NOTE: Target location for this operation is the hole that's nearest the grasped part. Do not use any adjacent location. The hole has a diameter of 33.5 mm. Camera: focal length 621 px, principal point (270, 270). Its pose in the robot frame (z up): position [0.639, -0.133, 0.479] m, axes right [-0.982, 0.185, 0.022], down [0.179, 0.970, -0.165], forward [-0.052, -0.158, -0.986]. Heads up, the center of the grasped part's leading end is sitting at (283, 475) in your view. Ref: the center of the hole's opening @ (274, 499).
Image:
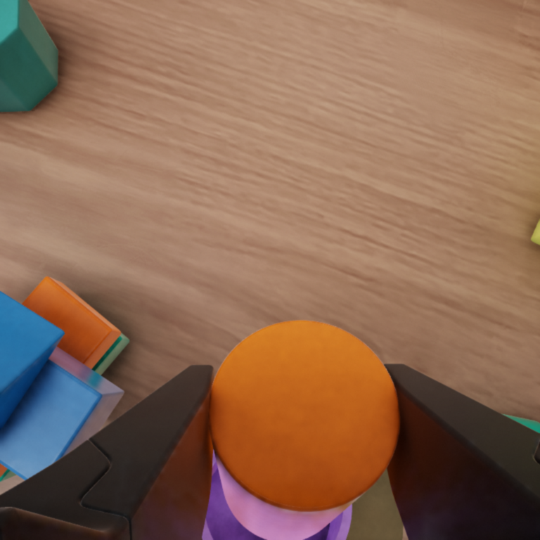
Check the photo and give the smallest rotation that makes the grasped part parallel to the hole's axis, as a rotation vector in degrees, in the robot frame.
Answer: [2, -6, -2]

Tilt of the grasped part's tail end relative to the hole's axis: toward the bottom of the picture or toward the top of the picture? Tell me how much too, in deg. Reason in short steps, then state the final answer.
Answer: Leading end at (283, 475)
50 mm back along its center line: (299, 424)
If it were straight, that would be at (327, 409)
The difference has a component of 14.9 px toward the bottom of the picture
At about 5.96 px/mm, that's 14.9 / 5.96 = 2.5 mm
Its tail end leans asin(2.5 / 50) = 3° that way, so its leading end points toward the top of the picture
=> Down, 3°

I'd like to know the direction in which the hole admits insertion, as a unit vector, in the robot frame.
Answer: [0.17, 0.33, -0.93]

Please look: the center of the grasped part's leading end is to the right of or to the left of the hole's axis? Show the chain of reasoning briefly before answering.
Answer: Leading end at (283, 475), hole at (274, 499)
Gap along the axis ≈ 5.7 mm
Pushed straight in, it lands at (280, 480)
Its miss has a component of 6.0 px right
Scale that way ≈ 4.11 px/mm
Offset = 6.0 / 4.11 = 1.5 mm
=> Right

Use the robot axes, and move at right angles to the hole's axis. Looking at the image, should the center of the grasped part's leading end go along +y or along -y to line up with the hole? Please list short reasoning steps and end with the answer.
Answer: Move right ≈ -1.5 mm, along [-0.97, 0.23, -0.10]
Move toward the bottom of the picture ≈ 4.5 mm, along [0.18, 0.92, 0.36]
y: -1.5 × 0.23 + 4.5 × 0.92 = 3.8 mm
=> +y

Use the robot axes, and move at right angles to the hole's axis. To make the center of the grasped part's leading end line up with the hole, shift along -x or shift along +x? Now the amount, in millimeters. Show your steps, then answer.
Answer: Move right ≈ -1.5 mm, along [-0.97, 0.23, -0.10]
Move toward the bottom of the picture ≈ 4.5 mm, along [0.18, 0.92, 0.36]
x: -1.5 × -0.97 + 4.5 × 0.18 = 2.3 mm
=> +x, 2.3 mm

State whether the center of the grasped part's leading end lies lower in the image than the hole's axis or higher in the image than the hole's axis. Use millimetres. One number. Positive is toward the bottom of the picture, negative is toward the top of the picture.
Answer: -4.5

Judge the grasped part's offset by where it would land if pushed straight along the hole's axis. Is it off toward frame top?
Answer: Yes

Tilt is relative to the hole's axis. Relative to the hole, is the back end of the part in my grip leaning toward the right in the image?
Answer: No

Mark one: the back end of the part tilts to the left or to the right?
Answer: left

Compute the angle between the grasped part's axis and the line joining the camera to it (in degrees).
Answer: 10°

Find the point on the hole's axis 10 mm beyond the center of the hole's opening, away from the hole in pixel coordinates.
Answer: (280, 491)

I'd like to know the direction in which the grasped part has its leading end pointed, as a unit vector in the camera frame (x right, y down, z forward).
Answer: [-0.03, 0.46, 0.89]

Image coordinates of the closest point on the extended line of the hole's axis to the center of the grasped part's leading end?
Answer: (277, 495)
